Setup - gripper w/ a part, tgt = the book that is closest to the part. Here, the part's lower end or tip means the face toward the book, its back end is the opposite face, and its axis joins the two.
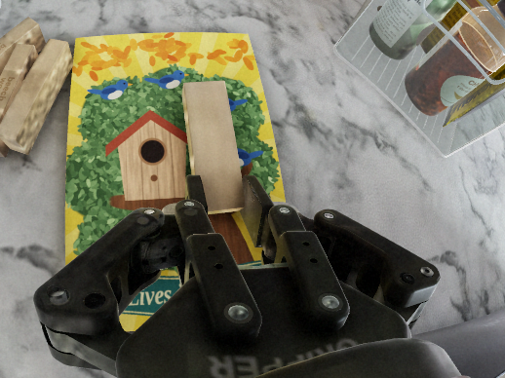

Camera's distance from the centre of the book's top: 19.0 cm
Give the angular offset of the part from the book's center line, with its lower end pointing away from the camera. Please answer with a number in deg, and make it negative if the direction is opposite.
4
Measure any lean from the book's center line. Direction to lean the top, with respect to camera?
Away from the camera.
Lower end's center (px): (209, 149)
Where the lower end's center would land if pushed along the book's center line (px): (207, 153)
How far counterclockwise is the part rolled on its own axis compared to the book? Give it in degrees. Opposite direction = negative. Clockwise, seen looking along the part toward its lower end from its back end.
1
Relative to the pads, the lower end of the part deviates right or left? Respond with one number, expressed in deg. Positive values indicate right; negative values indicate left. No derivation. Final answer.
0
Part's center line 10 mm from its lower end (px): (212, 143)
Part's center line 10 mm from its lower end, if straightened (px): (212, 143)
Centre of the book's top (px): (174, 156)
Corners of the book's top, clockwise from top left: (75, 37), (248, 33), (300, 310), (67, 332)
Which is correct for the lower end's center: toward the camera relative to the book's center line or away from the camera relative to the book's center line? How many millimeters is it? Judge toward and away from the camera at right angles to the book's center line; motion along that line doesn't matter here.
8.5 mm away
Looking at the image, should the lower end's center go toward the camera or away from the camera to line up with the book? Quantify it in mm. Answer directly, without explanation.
8.5 mm toward
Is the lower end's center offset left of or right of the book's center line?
Right
